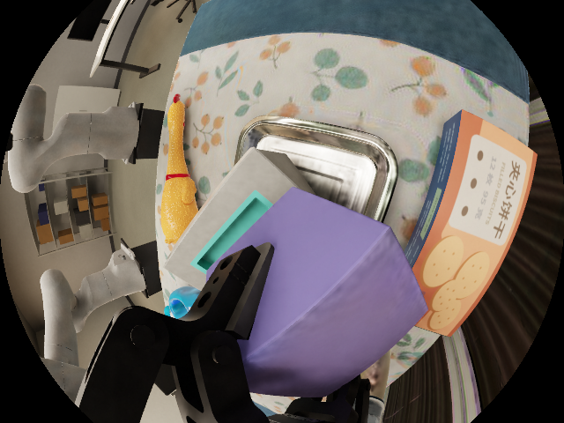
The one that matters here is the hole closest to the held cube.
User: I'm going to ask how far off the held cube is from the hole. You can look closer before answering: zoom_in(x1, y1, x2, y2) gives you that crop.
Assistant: zoom_in(110, 110, 410, 410)
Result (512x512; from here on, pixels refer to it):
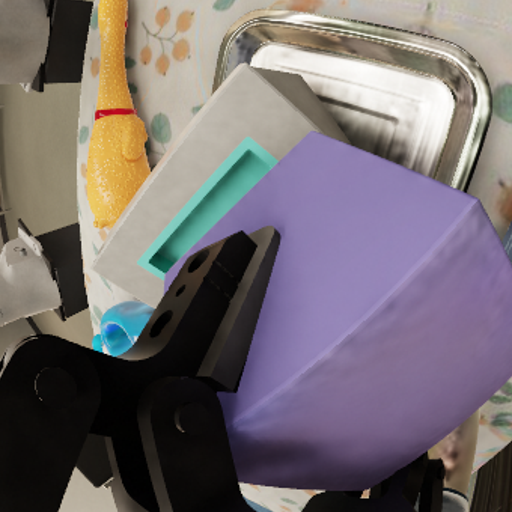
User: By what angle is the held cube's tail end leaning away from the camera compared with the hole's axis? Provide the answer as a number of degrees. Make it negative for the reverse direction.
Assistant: -1
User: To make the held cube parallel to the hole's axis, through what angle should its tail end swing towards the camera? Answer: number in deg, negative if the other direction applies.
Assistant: -1
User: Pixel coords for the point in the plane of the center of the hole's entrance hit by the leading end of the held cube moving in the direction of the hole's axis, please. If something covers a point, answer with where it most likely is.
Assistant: (284, 223)
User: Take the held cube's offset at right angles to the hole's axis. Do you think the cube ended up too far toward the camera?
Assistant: Yes
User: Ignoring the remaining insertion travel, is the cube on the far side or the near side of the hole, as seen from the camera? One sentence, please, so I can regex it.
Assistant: It is on the near side.
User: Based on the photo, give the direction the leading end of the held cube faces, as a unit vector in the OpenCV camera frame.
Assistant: [-0.30, -0.25, 0.92]
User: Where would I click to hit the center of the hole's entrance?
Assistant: (255, 251)
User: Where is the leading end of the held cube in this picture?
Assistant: (304, 262)
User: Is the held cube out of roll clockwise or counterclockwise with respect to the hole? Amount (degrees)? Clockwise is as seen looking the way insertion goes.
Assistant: Clockwise, 4 deg
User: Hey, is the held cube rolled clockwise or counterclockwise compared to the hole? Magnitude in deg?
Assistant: Clockwise, 4 deg
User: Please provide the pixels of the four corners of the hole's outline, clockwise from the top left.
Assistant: (243, 144), (357, 236), (266, 329), (147, 262)
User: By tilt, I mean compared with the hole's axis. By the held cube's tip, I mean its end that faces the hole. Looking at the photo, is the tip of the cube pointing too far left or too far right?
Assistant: It's pointing too far left.
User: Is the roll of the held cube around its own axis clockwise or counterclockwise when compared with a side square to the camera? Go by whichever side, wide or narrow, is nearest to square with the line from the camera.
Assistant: Counterclockwise
